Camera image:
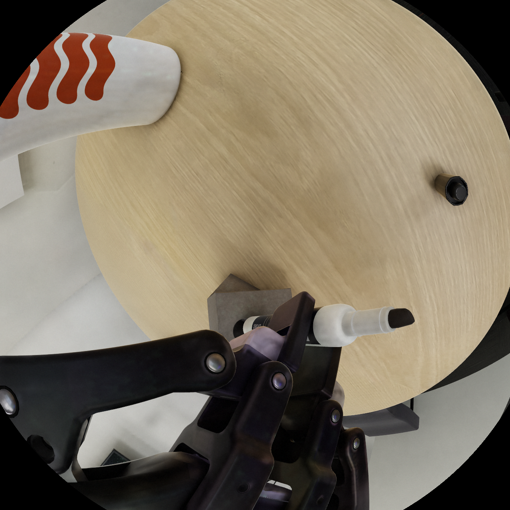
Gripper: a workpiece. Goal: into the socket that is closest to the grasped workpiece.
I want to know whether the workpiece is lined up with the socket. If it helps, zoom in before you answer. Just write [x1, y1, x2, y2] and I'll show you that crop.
[190, 280, 290, 380]
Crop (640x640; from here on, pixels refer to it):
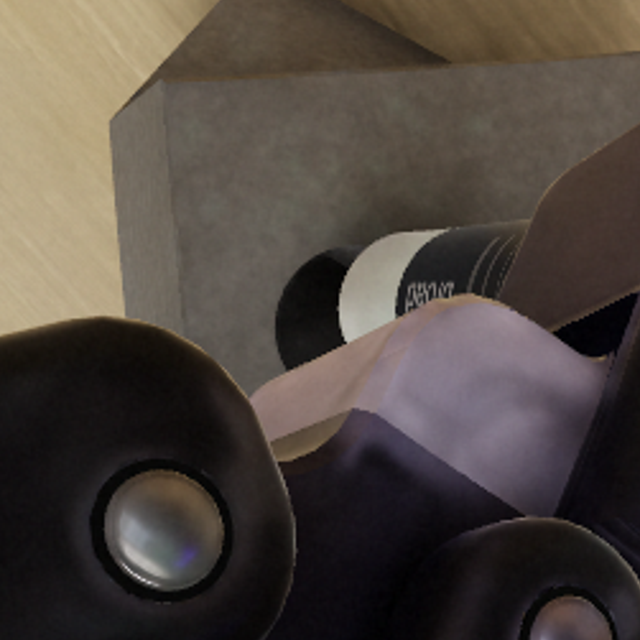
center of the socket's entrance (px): [356, 327]
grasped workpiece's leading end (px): [411, 308]
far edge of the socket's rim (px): [434, 330]
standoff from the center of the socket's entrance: 1.1 mm
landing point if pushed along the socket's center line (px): [408, 308]
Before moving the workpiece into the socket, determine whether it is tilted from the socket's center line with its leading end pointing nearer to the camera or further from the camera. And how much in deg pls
0°
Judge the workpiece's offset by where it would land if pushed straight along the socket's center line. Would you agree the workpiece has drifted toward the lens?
No
